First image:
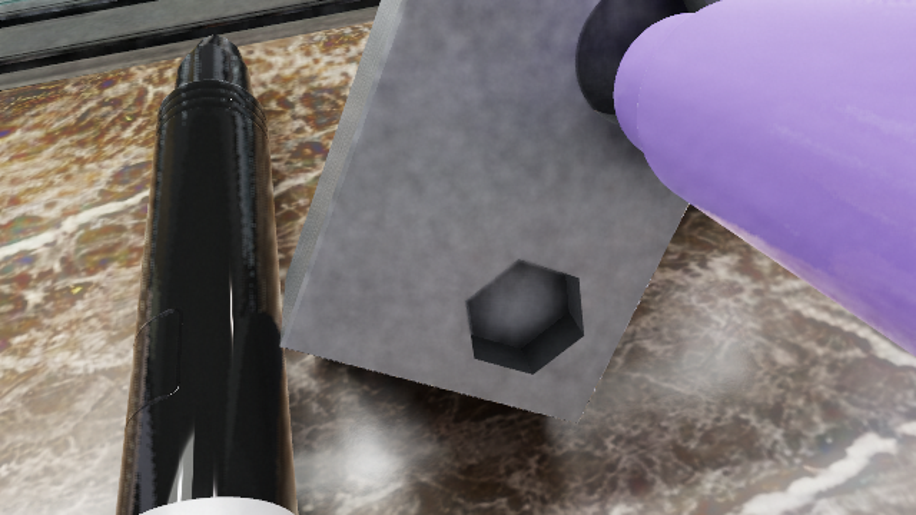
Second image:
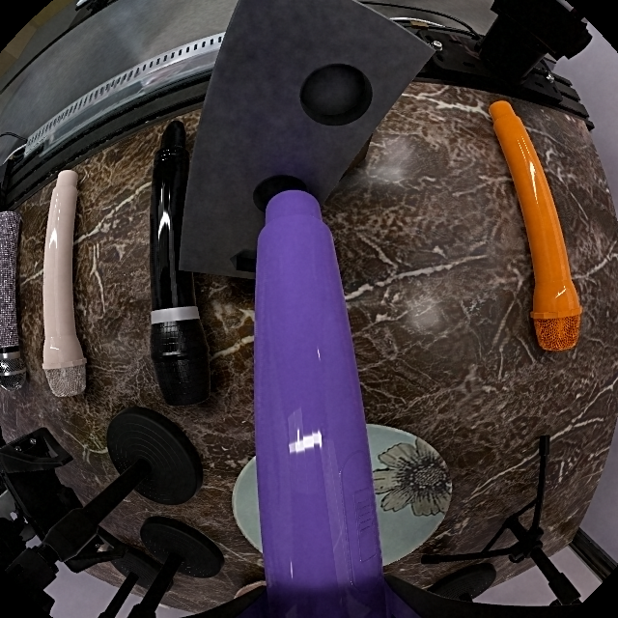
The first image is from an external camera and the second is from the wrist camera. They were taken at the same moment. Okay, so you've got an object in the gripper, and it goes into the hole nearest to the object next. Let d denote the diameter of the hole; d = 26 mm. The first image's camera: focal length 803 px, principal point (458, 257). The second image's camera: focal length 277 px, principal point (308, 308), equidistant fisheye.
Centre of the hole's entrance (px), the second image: (281, 196)
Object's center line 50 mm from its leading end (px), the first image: (853, 142)
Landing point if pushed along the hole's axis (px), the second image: (292, 204)
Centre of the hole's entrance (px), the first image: (647, 55)

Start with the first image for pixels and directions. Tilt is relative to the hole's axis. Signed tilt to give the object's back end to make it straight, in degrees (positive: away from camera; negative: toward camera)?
+3°

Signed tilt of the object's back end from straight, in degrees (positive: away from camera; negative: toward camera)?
-3°
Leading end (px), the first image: (681, 88)
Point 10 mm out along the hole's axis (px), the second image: (281, 211)

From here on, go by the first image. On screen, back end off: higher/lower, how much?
Higher, 3°

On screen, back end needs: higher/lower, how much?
Lower, 3°
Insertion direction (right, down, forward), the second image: [-0.10, -0.90, 0.42]
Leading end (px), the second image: (292, 210)
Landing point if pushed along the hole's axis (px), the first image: (672, 83)

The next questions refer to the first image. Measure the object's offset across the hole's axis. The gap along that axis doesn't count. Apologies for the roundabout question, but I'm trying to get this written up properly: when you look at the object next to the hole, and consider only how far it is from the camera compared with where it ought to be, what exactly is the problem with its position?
It's too far from the camera
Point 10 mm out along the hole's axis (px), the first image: (670, 64)
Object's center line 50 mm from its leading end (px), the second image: (299, 301)

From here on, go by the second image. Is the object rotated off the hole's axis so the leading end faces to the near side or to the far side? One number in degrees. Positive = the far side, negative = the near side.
4

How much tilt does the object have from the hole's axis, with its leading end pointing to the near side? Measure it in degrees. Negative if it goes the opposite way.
-4
